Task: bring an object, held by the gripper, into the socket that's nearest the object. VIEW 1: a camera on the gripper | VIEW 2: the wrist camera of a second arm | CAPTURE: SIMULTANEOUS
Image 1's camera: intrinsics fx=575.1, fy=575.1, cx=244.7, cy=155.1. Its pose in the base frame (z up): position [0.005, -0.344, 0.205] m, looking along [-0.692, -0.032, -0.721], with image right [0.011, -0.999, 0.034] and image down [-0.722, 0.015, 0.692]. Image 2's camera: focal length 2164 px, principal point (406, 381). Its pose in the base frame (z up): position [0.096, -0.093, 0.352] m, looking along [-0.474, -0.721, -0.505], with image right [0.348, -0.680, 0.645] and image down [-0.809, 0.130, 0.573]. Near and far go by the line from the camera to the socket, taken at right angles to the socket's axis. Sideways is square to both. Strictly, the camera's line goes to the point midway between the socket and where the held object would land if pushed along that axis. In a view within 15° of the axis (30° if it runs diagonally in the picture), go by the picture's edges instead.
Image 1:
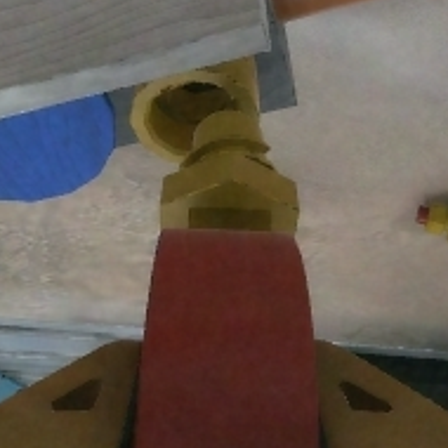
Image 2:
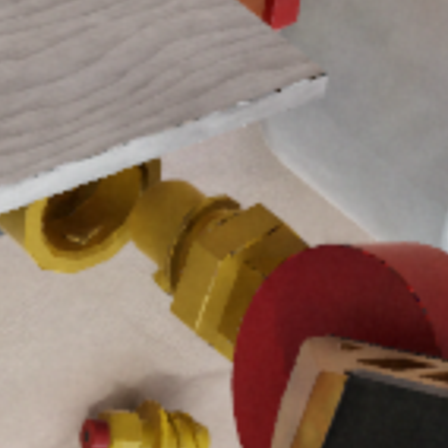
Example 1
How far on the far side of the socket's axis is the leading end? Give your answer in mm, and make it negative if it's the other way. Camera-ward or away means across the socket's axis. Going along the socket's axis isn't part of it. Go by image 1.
-3.2
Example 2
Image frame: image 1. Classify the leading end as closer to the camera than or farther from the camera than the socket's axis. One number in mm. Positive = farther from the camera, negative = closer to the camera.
-3.2
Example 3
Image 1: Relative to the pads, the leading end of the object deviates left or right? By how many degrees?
0°
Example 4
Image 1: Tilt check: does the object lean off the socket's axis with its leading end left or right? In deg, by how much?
1° right
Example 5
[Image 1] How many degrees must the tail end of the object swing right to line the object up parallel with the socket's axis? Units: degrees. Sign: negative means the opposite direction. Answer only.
1
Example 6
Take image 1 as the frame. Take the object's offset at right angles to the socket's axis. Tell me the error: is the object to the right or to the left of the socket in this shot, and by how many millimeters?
To the right, 7.5 millimeters
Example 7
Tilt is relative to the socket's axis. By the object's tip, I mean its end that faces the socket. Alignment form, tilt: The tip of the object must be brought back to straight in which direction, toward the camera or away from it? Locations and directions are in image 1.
The tip must be brought back 3° toward the camera.
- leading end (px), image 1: (228, 134)
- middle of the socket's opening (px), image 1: (195, 121)
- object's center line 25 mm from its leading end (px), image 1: (228, 219)
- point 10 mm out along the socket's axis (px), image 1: (193, 151)
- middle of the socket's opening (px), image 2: (95, 204)
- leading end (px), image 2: (158, 211)
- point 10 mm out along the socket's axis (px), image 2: (127, 235)
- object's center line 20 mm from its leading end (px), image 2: (226, 267)
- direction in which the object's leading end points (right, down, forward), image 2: [-0.65, -0.53, 0.54]
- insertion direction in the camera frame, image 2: [-0.65, -0.57, 0.51]
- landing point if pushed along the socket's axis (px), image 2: (132, 187)
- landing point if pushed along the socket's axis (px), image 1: (228, 111)
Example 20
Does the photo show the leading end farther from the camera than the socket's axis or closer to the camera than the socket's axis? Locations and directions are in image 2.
farther
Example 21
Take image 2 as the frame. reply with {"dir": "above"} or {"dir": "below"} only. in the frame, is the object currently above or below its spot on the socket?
{"dir": "above"}
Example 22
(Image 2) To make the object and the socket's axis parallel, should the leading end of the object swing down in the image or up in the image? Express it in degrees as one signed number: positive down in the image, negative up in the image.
-2
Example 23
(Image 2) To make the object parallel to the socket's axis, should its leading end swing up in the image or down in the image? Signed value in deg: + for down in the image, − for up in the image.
-2
